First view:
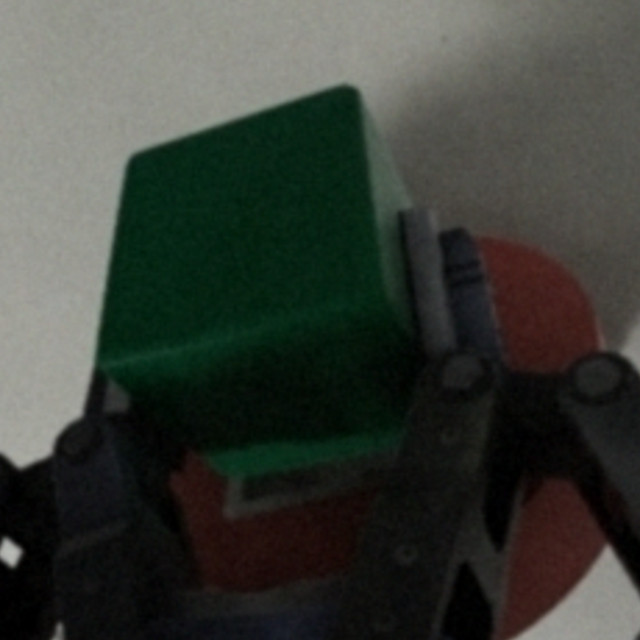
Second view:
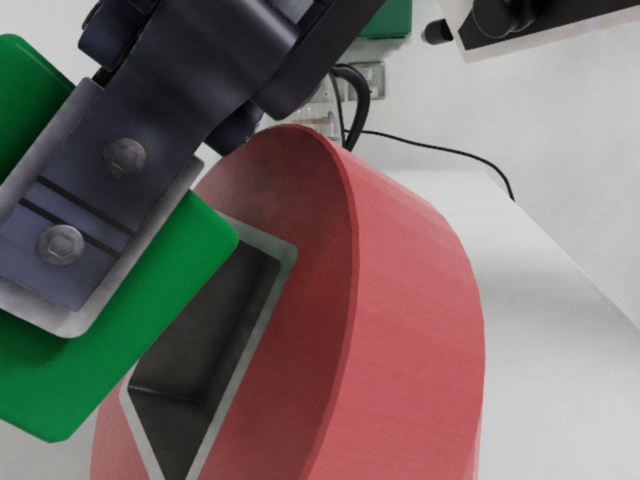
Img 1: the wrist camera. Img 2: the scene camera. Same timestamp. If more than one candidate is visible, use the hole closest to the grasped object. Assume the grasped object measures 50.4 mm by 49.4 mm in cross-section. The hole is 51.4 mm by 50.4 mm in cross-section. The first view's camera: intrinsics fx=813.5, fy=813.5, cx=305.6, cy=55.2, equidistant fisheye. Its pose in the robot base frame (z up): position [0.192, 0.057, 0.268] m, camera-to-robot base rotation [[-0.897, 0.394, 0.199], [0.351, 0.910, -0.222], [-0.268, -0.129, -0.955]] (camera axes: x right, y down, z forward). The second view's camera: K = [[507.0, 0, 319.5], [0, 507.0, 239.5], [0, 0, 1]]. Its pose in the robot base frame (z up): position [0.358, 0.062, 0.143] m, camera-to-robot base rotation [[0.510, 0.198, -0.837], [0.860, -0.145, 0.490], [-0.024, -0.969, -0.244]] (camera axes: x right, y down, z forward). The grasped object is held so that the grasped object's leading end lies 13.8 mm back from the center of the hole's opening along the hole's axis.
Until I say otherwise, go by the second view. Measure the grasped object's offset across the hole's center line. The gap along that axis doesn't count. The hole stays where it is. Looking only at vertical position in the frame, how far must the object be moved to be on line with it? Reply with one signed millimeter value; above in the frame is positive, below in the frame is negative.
-3.7 mm
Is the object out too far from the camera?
Yes
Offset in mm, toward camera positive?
-1.0 mm
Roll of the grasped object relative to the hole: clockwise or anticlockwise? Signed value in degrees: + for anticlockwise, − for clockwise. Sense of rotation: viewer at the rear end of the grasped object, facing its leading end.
-1.6
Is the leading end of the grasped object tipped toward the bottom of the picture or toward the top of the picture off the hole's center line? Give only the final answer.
down
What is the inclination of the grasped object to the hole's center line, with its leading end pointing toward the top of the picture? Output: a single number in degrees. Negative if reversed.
-17.9
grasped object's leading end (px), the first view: (333, 356)
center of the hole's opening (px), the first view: (351, 391)
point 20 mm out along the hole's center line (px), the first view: (313, 329)
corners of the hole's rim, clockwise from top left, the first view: (264, 350), (447, 287), (468, 440), (240, 503)
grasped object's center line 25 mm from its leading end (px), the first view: (287, 294)
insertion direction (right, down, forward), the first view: [0.44, 0.85, 0.29]
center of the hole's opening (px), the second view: (191, 335)
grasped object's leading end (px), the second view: (140, 303)
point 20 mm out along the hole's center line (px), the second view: (108, 312)
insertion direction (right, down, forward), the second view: [0.76, 0.36, 0.55]
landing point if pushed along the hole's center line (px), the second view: (194, 320)
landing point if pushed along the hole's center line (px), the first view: (359, 398)
